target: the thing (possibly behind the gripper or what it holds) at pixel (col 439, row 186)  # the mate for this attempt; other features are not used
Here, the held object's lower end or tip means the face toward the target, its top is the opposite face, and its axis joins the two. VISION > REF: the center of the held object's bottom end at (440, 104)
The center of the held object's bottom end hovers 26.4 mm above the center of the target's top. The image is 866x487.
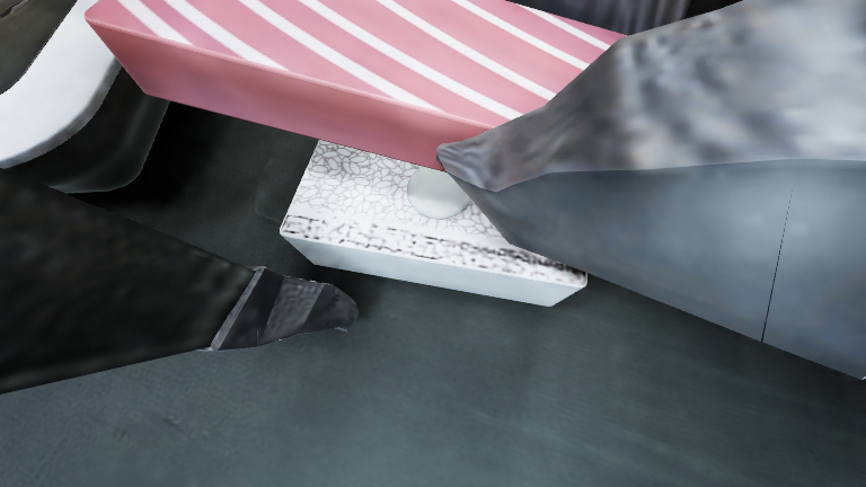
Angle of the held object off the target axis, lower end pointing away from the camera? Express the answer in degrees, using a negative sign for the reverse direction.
-1
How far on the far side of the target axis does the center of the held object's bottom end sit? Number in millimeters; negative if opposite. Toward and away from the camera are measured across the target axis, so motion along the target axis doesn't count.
-3.0
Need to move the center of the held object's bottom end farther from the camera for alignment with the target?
yes
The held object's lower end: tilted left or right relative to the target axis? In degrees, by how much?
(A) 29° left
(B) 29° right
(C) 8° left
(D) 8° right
C
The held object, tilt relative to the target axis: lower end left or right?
left
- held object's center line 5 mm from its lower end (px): (445, 74)
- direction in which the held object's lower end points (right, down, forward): [-0.13, 0.40, 0.91]
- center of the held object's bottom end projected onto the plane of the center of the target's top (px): (439, 197)
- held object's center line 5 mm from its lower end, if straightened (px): (440, 74)
